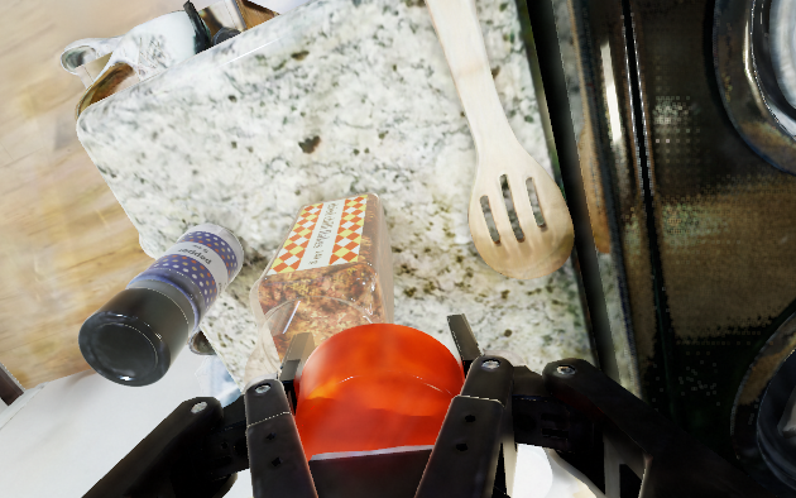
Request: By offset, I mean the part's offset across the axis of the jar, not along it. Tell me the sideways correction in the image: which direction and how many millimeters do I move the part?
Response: Left, 25 mm
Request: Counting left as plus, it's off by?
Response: -25 mm
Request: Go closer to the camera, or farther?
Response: Farther.
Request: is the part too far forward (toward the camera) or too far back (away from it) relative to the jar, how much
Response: too far forward, 6 mm
